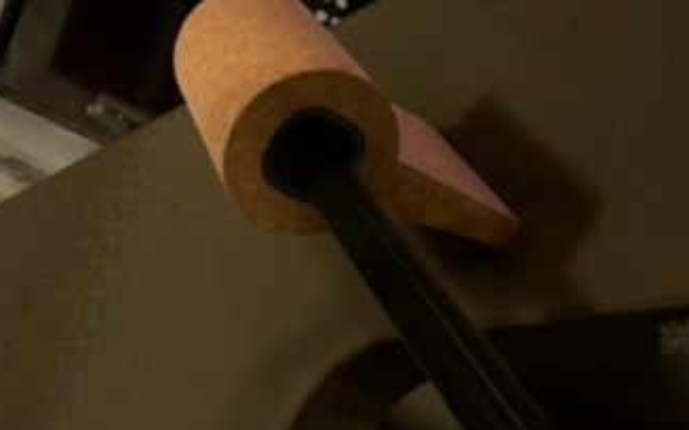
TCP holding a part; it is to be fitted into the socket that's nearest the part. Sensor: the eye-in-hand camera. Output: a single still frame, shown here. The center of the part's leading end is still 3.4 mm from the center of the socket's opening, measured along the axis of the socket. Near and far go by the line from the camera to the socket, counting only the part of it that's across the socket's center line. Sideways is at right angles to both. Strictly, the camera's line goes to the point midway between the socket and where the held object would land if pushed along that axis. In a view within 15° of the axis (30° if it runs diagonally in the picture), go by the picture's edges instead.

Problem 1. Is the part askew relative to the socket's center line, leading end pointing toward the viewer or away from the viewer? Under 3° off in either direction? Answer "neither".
neither

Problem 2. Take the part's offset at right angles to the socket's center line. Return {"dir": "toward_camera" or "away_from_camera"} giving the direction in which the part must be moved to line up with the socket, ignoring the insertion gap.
{"dir": "toward_camera"}

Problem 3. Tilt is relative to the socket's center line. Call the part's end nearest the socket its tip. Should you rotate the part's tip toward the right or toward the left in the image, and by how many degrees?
Toward the right, 1.6°

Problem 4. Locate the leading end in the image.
(330, 183)

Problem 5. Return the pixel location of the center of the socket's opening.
(313, 156)

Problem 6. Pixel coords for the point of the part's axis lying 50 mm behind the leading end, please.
(480, 390)

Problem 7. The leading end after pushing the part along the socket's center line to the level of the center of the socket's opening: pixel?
(324, 173)
